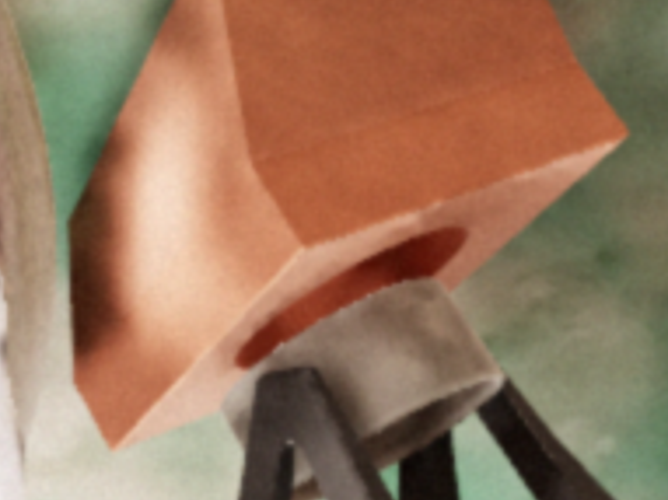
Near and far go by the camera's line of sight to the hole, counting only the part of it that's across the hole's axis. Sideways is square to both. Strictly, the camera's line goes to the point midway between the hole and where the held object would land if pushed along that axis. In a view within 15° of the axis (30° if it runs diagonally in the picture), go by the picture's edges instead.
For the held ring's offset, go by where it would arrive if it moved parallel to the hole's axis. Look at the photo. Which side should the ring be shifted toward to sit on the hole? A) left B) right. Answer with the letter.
B
